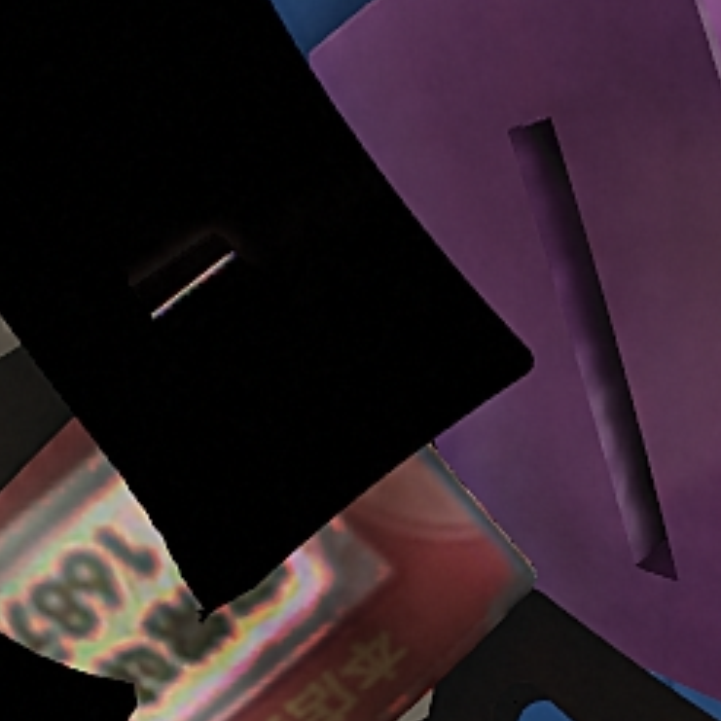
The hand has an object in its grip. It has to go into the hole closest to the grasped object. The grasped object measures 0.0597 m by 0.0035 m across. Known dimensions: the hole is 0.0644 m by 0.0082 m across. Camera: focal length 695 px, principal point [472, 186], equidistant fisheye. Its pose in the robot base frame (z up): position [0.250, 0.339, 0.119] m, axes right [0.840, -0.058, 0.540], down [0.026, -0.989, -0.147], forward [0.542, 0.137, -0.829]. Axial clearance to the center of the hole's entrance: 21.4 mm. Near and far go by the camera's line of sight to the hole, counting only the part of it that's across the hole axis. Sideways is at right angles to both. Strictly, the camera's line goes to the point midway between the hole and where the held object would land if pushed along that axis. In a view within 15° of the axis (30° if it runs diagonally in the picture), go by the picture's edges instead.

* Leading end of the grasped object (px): [417, 431]
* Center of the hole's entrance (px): [603, 375]
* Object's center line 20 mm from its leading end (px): [292, 545]
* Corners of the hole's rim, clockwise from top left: [507, 128], [550, 115], [678, 582], [635, 567]
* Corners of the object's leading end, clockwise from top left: [265, 233], [273, 233], [542, 575], [527, 566]
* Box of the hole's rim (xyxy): [507, 115, 678, 582]
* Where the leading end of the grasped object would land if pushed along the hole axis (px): [550, 358]
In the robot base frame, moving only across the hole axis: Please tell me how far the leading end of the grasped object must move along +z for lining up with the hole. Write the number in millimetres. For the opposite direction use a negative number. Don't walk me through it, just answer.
9
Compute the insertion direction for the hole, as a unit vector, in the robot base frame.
[0.95, 0.31, 0.00]
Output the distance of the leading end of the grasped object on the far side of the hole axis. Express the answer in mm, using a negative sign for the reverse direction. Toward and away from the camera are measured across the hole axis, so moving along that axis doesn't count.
8
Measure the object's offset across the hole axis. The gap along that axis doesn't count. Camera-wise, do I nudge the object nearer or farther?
nearer
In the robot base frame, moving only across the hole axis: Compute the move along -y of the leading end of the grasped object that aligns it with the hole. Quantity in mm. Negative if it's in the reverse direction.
2
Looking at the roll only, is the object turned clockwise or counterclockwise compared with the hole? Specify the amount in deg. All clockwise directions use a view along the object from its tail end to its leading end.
1.9° clockwise
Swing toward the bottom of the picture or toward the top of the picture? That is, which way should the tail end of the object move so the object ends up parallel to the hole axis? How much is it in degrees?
14.6° up
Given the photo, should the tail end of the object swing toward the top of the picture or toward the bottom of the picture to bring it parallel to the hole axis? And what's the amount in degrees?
14.6° up
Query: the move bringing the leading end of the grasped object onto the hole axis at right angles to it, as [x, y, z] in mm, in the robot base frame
[0.6, -1.8, 9.5]
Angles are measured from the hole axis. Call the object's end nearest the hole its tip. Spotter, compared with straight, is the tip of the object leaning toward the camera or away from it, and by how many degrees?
Toward the camera, 11.4°
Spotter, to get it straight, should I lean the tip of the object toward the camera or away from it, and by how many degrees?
Away from the camera, 11.4°
